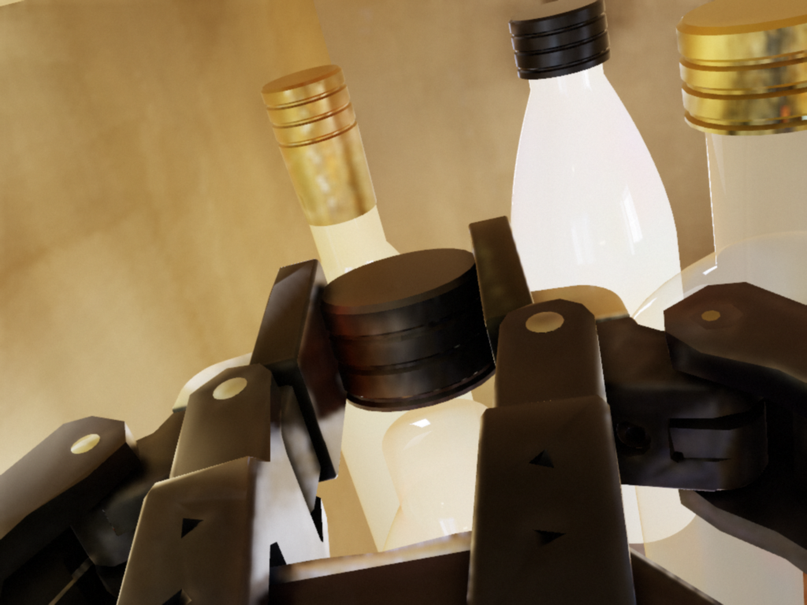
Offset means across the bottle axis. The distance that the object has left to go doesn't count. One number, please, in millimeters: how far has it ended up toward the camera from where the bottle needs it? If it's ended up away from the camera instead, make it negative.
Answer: +15 mm

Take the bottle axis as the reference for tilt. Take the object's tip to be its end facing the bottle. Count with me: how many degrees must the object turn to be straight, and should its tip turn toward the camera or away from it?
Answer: 8 degrees, away from the camera.
